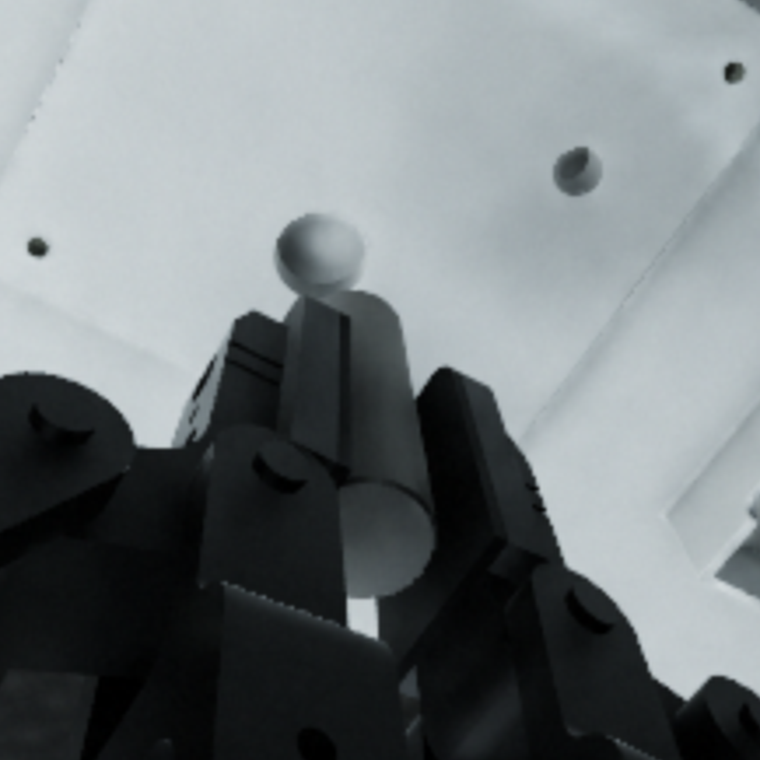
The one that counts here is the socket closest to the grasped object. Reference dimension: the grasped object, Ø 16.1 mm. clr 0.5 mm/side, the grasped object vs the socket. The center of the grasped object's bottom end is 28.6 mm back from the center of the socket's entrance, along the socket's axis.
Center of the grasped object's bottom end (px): (351, 335)
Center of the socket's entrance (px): (321, 257)
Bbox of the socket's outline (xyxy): [274, 213, 368, 299]
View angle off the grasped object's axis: 27 degrees
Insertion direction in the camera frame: [-0.06, -0.36, 0.93]
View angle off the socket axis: 22 degrees
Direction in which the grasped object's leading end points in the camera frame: [-0.06, -0.36, 0.93]
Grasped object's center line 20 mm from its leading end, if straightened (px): (355, 402)
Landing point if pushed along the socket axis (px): (347, 265)
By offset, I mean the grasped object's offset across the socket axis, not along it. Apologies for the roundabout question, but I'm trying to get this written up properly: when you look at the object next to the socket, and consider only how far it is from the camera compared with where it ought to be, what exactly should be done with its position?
Move it closer to the camera
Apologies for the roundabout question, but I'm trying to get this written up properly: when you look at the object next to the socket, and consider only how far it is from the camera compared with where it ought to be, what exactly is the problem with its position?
It's too far from the camera
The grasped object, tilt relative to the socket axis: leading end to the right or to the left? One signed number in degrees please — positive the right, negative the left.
0
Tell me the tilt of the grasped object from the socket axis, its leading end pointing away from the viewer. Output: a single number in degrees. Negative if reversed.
0
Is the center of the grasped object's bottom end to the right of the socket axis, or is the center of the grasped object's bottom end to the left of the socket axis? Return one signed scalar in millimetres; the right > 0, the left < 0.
4.6
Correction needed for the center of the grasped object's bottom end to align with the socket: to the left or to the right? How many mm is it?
4.6 mm left
